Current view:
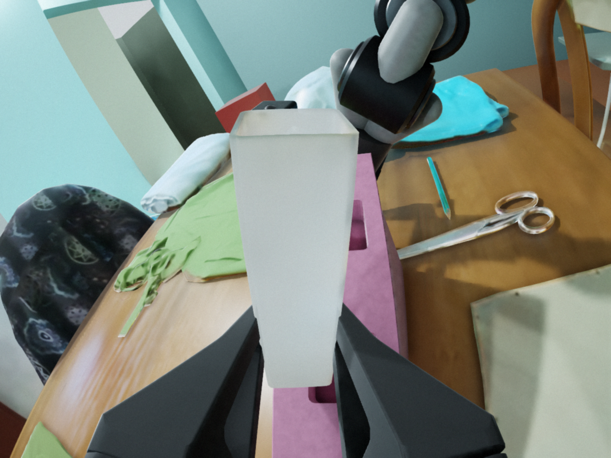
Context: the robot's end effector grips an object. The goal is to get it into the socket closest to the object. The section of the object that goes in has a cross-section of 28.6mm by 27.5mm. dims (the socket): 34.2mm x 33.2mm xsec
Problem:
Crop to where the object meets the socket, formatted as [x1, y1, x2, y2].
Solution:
[50, 118, 390, 458]
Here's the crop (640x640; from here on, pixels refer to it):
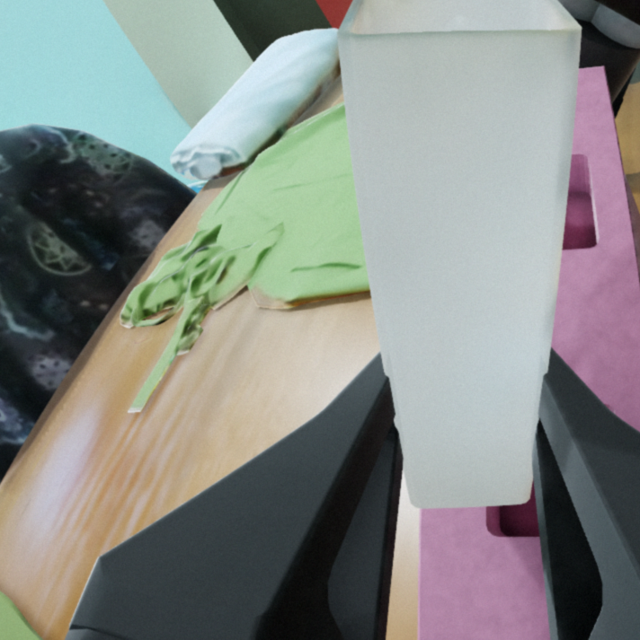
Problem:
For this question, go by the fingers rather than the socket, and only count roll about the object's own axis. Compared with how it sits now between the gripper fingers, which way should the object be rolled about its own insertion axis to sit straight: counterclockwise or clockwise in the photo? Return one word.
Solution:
clockwise
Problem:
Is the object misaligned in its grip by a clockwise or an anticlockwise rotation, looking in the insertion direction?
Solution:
Anticlockwise
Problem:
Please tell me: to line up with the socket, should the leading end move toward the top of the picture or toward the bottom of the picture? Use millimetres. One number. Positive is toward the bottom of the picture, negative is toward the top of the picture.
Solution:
2.9
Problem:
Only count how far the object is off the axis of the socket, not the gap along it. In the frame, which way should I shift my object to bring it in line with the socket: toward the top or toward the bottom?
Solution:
bottom
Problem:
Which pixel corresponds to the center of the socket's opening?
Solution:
(552, 470)
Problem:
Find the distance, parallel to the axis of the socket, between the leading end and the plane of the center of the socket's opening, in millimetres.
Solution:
Can't tell exactly from nearly end-on: about 0 to 11 mm. A look from the side would help.
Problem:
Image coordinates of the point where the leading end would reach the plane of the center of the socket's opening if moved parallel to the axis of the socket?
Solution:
(473, 462)
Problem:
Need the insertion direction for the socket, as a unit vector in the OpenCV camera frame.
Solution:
[0.18, 0.52, 0.83]
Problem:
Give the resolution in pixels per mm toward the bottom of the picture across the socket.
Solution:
3.9
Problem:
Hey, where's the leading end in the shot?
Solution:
(466, 458)
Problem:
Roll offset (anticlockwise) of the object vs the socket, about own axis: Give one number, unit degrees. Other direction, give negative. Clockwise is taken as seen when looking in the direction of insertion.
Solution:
7
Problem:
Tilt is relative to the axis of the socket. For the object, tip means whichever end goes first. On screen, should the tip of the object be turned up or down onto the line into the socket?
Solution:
up
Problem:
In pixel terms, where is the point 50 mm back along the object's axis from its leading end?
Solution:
(461, 309)
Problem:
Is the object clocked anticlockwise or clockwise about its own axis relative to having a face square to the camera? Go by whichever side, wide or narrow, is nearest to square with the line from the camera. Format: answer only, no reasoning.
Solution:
anticlockwise
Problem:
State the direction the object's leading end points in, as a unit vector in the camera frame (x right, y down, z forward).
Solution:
[0.00, 0.83, 0.56]
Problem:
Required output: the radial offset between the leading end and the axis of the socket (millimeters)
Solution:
19.9 mm
